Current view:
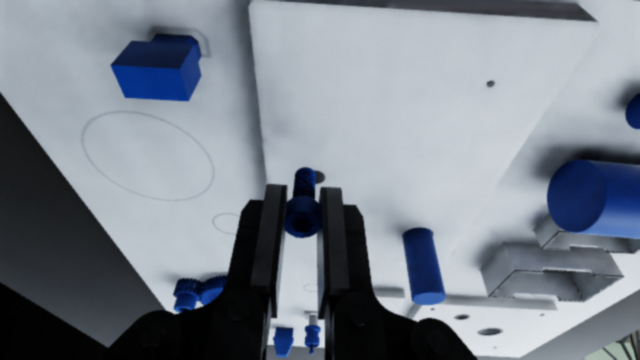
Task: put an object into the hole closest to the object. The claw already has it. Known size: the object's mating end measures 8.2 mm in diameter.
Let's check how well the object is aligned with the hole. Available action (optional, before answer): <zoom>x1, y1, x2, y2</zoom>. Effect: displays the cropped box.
<zoom>180, 70, 360, 250</zoom>
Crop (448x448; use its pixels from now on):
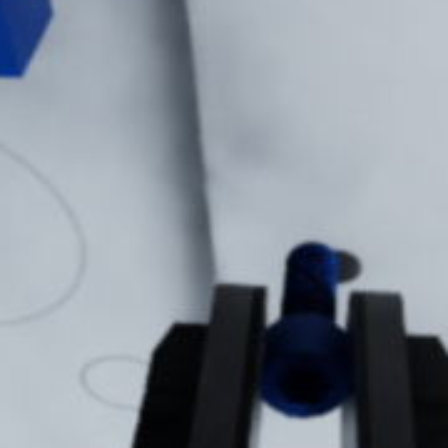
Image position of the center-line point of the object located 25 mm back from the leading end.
(304, 371)
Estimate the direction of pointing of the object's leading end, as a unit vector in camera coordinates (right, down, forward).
[0.01, -0.61, 0.79]
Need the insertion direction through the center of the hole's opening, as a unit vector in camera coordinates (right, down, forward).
[0.03, -0.74, 0.67]
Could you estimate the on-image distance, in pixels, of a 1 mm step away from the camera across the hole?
3.7
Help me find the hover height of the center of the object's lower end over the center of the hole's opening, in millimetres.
13 mm
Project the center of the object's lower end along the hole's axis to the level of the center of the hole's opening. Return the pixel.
(316, 206)
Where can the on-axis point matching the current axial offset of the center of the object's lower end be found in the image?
(332, 322)
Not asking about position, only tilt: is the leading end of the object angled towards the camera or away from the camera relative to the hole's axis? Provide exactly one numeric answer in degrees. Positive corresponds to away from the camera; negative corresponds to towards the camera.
11
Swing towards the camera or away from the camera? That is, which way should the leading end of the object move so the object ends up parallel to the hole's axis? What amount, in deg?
towards, 11°
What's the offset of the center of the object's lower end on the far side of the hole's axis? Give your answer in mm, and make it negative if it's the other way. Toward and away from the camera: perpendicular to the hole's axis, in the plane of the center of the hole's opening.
-15
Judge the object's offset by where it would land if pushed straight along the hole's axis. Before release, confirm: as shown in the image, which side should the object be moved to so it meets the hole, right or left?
Right
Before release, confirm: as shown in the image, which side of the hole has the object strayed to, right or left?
Left
